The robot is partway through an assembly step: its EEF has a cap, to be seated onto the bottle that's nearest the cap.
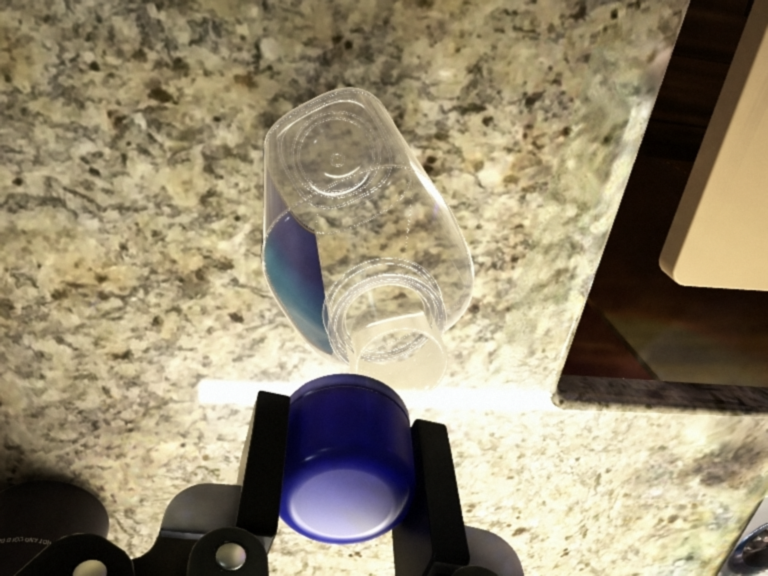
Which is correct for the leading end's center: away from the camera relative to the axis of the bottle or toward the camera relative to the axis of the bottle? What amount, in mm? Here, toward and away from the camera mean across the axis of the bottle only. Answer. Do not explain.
away, 1.5 mm
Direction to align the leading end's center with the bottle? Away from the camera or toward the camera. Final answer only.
toward
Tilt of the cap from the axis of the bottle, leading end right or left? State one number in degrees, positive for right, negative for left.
6
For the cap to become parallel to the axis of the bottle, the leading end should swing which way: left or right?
left
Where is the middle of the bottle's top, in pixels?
(400, 366)
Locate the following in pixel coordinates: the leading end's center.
(344, 424)
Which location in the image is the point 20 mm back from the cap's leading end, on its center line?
(344, 491)
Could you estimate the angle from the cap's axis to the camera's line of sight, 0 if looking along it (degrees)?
43°
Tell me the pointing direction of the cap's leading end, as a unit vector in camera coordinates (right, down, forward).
[-0.05, -0.51, 0.86]
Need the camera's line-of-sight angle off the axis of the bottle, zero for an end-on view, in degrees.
38°
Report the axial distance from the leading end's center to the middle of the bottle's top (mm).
14.5 mm
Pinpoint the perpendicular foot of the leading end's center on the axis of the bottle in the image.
(411, 403)
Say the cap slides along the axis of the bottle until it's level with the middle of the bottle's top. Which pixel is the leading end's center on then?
(338, 386)
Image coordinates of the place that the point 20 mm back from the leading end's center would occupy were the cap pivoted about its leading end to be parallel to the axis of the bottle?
(354, 488)
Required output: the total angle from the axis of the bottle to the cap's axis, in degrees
6°
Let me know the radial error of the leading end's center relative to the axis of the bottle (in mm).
16.5 mm
